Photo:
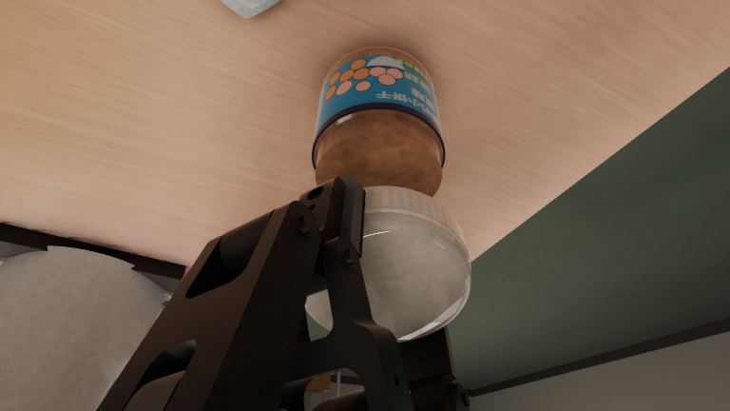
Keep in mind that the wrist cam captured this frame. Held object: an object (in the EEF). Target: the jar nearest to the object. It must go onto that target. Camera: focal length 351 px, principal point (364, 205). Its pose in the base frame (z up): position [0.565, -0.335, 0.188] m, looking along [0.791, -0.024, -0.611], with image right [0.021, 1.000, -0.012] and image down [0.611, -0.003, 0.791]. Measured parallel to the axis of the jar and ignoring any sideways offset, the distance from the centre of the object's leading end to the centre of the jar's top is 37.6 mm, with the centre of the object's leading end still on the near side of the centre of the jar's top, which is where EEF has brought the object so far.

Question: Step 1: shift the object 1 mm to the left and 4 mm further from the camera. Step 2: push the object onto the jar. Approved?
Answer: No. That move goes the wrong way. Tilt the object's back end 16° further from the camera, pivoting on its leading end. Shift the object 1 mm to the left and 4 mm nearer to the camera. Then push it straight on.
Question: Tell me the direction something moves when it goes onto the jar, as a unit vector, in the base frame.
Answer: [0.00, 0.00, -1.00]
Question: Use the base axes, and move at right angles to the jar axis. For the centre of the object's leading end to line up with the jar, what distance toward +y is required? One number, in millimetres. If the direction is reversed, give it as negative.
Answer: -1
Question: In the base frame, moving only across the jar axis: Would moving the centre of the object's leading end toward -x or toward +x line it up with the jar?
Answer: -x
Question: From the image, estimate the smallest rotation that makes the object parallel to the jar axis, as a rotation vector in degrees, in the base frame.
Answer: [0, 16, 0]
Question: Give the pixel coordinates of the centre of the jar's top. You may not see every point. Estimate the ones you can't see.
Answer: (378, 181)
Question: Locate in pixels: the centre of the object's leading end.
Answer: (381, 252)
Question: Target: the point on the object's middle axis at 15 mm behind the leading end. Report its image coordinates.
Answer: (382, 278)
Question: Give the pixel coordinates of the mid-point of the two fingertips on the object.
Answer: (383, 255)
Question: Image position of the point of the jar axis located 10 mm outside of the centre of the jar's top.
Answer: (378, 197)
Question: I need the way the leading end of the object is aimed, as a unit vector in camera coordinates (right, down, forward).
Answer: [0.02, -0.59, 0.81]
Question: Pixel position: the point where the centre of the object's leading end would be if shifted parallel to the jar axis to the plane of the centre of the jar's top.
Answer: (380, 187)
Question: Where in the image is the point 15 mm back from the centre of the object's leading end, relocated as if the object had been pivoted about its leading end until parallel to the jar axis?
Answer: (382, 284)
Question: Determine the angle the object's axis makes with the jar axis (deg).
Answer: 16
